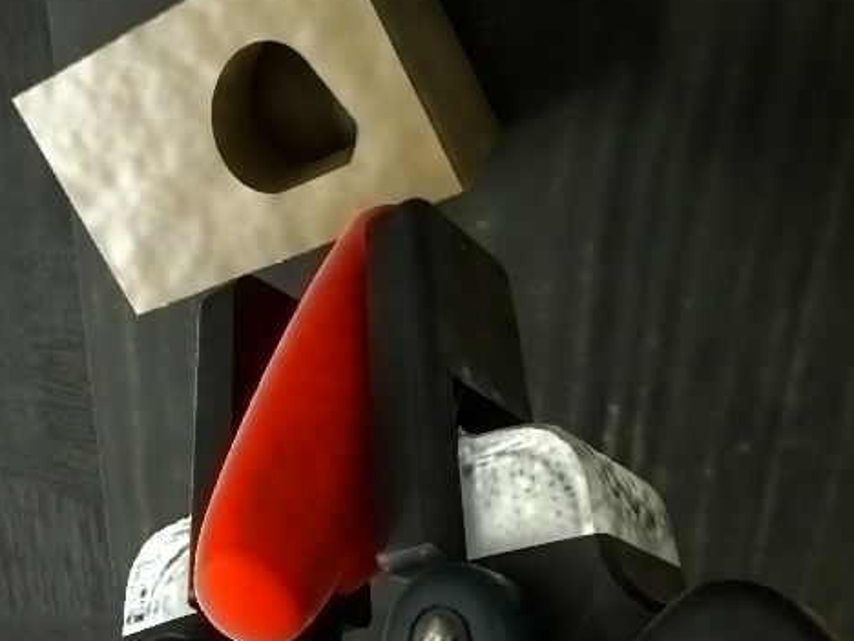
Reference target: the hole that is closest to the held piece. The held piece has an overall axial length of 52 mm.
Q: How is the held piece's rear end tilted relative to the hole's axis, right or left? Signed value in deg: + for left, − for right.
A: -1
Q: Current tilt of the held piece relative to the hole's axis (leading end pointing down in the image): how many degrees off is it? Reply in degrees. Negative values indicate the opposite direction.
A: -9
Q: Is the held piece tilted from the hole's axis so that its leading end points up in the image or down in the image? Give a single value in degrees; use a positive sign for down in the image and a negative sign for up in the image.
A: -9
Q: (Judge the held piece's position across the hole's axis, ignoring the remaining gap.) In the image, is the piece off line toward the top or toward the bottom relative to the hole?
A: Toward the bottom
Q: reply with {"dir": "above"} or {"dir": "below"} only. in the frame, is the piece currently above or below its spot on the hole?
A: {"dir": "below"}
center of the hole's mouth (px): (278, 122)
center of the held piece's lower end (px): (407, 274)
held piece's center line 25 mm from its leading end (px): (350, 403)
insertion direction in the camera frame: [0.32, -0.35, 0.88]
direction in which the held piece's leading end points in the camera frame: [0.30, -0.49, 0.82]
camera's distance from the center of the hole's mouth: 13.1 cm
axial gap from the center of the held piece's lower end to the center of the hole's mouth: 13 mm
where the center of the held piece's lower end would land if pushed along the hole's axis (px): (430, 234)
